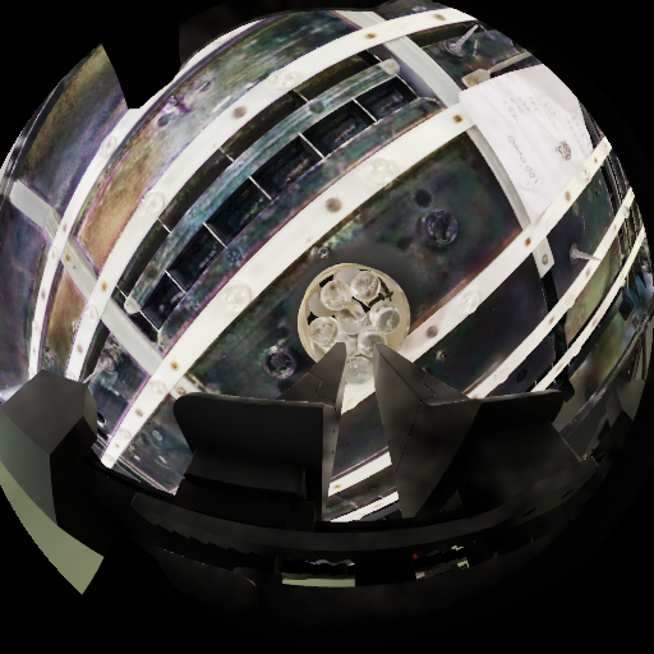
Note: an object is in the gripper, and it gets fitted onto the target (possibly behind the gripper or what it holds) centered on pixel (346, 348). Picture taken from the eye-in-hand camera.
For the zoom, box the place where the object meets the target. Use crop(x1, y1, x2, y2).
crop(280, 300, 410, 430)
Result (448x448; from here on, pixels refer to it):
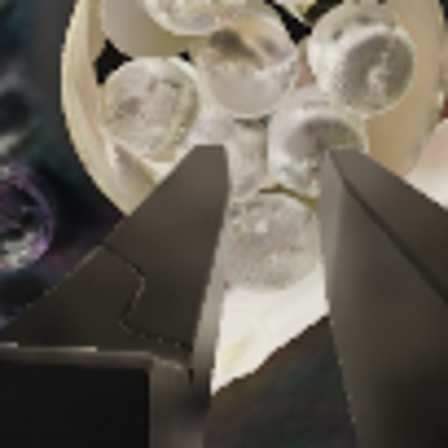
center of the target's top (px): (228, 167)
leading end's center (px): (266, 241)
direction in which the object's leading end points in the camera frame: [0.02, -0.41, 0.91]
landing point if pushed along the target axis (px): (248, 184)
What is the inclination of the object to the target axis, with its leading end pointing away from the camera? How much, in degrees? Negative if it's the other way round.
-2
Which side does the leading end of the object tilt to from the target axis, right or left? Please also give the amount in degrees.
5 degrees right
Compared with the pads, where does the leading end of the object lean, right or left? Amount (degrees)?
Hard to tell from this view: probably between 24 degrees left and 9 degrees right. A closer look or another angle would help.
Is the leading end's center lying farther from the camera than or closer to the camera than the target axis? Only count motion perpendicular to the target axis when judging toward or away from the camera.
farther
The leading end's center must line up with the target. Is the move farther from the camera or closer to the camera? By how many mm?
3.7 mm closer
